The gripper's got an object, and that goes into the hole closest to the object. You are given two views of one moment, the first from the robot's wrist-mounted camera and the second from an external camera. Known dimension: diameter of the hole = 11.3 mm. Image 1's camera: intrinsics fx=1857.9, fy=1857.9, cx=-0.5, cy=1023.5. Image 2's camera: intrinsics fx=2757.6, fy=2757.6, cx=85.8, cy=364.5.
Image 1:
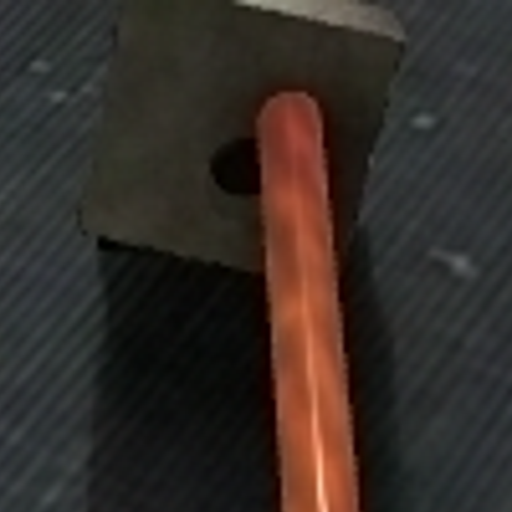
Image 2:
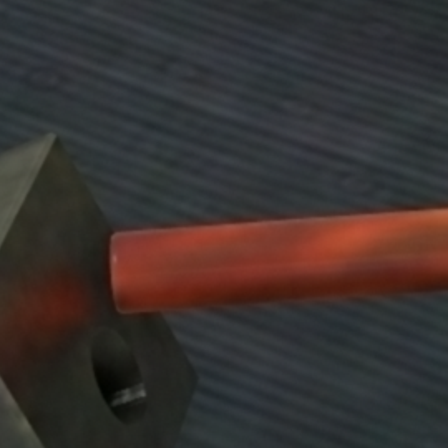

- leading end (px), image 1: (288, 119)
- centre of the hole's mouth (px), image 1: (242, 181)
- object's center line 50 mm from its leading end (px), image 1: (307, 345)
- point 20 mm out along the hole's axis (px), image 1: (239, 205)
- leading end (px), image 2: (115, 273)
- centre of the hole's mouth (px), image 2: (118, 376)
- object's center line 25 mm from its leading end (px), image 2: (351, 256)
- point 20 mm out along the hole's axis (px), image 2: (283, 317)
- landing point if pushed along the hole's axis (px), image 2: (84, 284)
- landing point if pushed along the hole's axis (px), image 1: (288, 115)
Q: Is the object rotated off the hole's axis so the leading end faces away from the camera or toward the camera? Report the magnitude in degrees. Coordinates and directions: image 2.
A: toward, 18°
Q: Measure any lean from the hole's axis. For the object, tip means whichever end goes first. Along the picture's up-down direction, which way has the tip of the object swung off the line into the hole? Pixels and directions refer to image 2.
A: Upward
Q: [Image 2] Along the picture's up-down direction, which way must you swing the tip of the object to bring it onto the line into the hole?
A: Downward
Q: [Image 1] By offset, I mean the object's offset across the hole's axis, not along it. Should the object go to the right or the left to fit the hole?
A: It should go to the left.
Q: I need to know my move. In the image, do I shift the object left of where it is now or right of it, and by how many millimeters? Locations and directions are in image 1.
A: Left of it, 6 mm
